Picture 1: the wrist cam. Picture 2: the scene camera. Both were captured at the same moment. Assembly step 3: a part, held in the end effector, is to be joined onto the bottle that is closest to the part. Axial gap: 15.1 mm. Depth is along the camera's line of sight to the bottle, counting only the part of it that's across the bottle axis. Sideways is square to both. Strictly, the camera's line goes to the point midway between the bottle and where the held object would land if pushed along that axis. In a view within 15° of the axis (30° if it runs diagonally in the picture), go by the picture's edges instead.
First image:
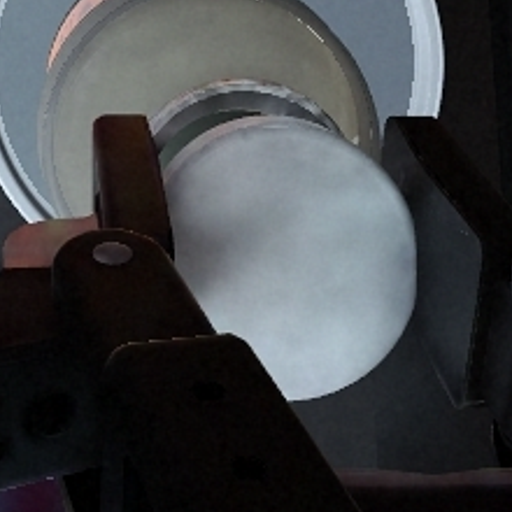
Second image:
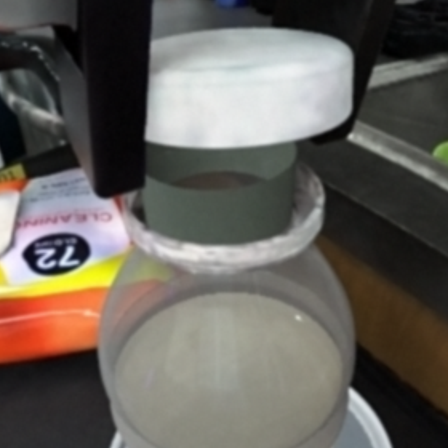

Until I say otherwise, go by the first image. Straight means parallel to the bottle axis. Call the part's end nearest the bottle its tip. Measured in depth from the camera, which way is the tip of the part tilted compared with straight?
Away from the camera
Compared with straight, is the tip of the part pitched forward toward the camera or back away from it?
The tip is pitched back away from the camera.
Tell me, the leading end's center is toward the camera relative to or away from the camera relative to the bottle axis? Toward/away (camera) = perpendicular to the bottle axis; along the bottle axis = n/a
away
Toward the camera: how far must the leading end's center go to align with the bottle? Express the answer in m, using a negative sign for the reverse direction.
0.0026
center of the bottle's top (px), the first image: [246, 204]
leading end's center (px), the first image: [271, 249]
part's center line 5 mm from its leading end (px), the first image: [276, 257]
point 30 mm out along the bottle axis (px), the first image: [280, 264]
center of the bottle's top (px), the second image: [222, 184]
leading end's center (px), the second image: [233, 104]
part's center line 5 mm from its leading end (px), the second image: [231, 72]
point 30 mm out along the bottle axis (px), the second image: [216, 7]
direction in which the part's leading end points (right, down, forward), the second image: [0.05, 0.79, 0.61]
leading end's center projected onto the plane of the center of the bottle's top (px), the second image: [235, 188]
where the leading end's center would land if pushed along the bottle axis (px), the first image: [254, 220]
